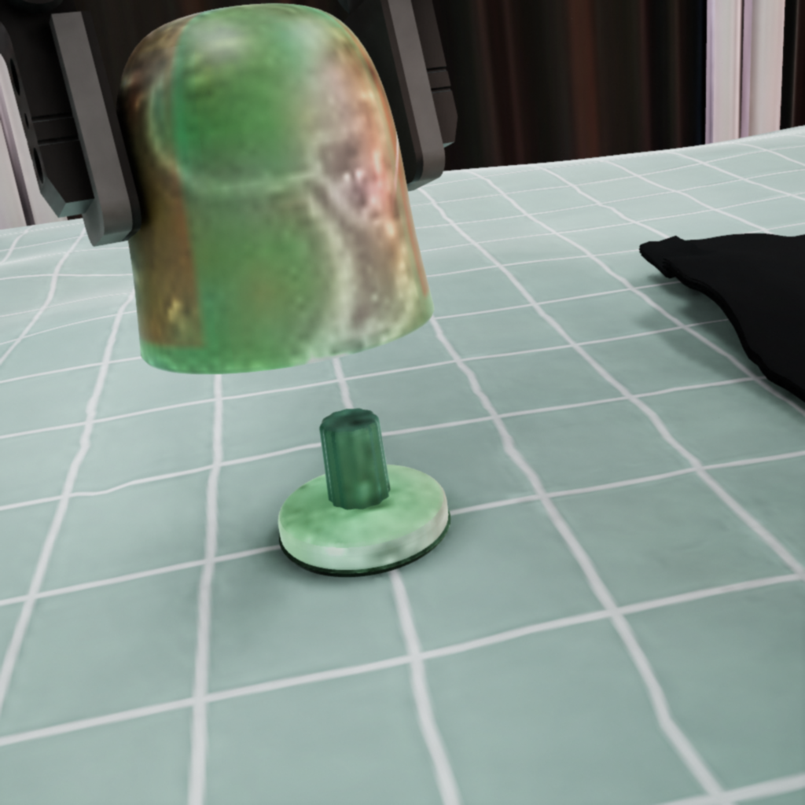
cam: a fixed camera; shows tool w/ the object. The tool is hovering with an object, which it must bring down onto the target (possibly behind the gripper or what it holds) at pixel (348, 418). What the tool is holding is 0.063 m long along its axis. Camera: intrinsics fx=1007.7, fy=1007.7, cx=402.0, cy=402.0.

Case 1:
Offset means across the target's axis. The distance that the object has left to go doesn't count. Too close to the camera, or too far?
Too close.
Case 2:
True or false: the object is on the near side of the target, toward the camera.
True
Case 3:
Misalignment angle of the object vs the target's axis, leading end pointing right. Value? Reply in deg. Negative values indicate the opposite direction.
0.0
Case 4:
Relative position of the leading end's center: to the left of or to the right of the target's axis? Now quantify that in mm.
Left, 9.3 mm
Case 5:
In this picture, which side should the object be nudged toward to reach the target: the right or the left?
It should be nudged toward the right.
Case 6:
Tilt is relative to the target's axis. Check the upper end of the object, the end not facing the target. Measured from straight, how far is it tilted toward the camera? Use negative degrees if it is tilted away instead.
-5.8°
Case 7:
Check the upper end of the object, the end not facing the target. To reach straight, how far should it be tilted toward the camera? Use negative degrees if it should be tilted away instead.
5.8°
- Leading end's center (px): (289, 332)
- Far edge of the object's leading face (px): (288, 303)
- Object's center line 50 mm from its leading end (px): (248, 80)
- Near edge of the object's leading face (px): (292, 369)
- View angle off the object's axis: 77.4°
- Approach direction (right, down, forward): [0.11, 0.91, 0.40]
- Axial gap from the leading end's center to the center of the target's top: 22.5 mm
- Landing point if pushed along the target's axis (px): (306, 430)
